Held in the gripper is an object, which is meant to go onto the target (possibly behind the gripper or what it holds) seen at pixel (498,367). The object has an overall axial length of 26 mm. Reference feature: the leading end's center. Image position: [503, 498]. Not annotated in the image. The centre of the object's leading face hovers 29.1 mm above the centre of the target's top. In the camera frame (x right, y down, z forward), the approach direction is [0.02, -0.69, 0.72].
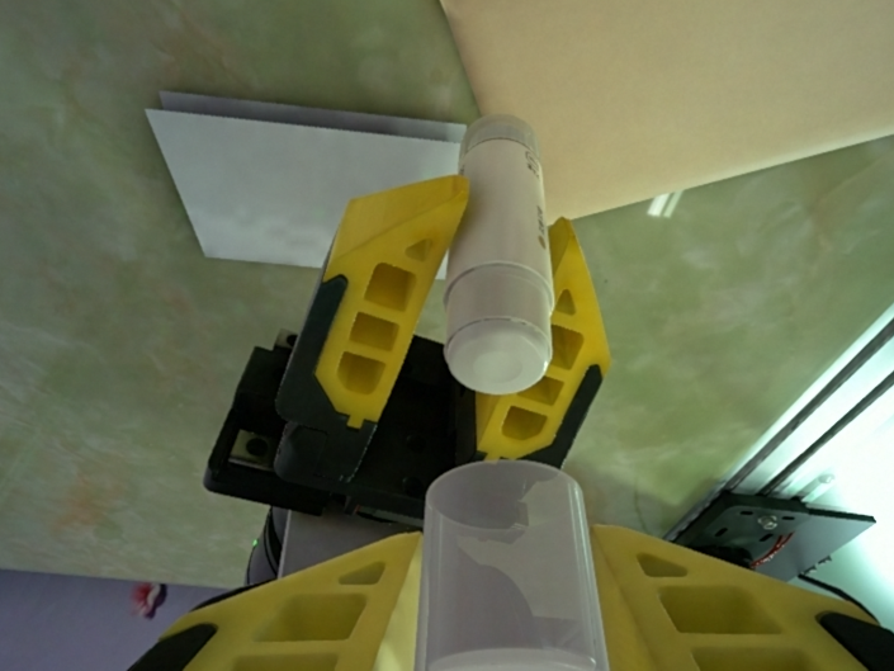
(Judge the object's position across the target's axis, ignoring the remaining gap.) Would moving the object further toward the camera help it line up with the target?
No

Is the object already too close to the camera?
Yes

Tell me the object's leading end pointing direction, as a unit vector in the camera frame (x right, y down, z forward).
[0.01, -0.71, 0.71]

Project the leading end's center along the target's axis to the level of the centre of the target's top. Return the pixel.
[501, 362]

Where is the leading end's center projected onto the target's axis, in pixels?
[501, 503]

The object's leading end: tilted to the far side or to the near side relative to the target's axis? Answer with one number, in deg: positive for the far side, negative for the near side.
-1
